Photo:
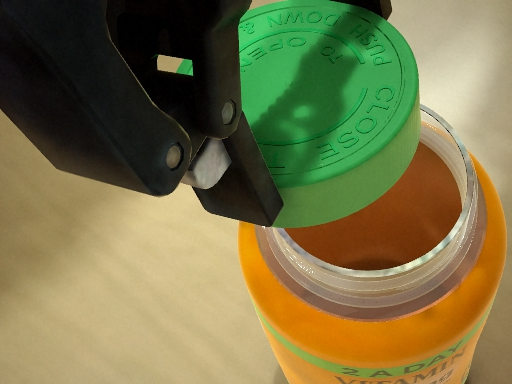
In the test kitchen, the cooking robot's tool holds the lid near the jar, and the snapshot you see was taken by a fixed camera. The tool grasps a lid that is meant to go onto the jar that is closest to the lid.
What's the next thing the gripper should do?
Tilt the lid's back end 3 degrees to the right and 9 degrees toward the viewer, pivoting on its lower end. Move the lid 18.3 mm to the right and 13.2 mm toward the viewer. Then push it straight on.
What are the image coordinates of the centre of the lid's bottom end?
(298, 127)
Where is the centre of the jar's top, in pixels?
(367, 178)
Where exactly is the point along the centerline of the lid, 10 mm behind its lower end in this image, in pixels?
(293, 104)
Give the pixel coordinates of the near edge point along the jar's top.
(379, 277)
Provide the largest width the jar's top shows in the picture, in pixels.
212
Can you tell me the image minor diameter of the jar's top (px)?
184
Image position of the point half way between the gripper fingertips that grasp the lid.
(309, 123)
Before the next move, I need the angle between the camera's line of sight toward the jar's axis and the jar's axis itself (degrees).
27
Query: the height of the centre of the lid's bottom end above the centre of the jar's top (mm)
11.5
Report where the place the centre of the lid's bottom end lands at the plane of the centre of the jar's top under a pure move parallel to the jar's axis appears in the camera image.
(302, 146)
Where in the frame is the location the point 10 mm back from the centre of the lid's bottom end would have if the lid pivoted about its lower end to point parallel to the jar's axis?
(295, 108)
